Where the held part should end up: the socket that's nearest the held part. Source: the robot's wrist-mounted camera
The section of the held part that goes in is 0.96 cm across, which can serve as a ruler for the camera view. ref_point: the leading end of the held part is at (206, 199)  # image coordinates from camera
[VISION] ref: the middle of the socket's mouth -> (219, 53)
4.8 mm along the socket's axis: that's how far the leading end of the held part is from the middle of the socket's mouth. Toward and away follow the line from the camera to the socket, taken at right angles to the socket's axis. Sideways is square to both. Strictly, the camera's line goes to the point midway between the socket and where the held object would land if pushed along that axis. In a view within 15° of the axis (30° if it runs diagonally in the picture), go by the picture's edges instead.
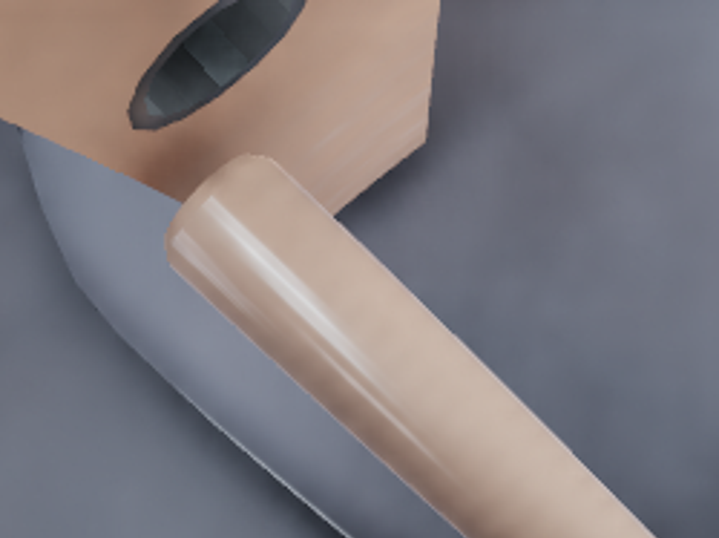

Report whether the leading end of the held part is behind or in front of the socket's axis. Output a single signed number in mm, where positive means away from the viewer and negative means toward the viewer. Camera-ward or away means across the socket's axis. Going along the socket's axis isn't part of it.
7.6

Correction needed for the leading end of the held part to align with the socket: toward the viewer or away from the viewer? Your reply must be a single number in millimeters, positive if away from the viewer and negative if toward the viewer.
-7.6
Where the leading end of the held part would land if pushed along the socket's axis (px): (165, 151)
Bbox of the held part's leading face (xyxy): [155, 145, 258, 253]

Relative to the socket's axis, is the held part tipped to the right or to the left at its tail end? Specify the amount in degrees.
Right, 5°
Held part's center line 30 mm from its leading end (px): (512, 490)
